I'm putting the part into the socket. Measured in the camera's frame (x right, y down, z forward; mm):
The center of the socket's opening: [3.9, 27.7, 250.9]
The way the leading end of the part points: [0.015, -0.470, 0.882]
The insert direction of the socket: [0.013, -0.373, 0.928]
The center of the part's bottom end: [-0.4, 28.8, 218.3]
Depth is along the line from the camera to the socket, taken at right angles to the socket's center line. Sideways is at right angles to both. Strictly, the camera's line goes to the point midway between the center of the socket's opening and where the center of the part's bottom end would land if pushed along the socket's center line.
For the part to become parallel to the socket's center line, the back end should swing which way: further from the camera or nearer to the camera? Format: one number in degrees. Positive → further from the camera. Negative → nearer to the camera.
-6.1
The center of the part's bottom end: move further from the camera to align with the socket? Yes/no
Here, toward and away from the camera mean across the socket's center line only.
Yes
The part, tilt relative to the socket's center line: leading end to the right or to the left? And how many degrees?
0.1° right
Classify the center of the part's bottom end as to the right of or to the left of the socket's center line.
Left
